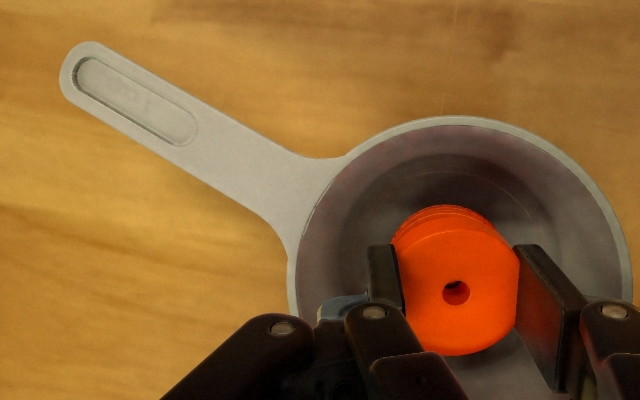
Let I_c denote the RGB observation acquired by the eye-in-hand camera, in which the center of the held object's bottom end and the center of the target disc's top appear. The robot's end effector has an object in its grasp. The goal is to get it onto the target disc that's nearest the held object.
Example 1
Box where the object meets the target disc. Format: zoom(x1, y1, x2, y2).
zoom(310, 130, 580, 400)
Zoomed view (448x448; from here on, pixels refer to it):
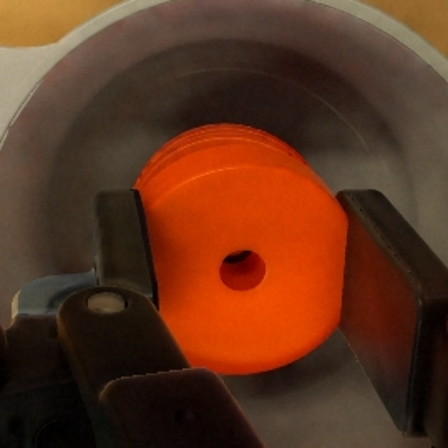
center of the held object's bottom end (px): (231, 246)
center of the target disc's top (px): (228, 238)
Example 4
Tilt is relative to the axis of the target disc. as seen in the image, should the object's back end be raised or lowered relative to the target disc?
it should be raised.
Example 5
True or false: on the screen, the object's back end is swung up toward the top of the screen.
False
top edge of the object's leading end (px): (237, 142)
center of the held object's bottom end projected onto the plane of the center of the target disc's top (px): (229, 238)
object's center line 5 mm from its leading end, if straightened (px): (232, 251)
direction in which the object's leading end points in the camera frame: [0.04, -0.32, 0.95]
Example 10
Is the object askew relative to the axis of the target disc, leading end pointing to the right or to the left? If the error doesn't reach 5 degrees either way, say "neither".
left
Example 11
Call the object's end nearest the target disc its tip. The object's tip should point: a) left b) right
b
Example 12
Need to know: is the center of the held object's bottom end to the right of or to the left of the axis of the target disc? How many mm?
0.1 mm right
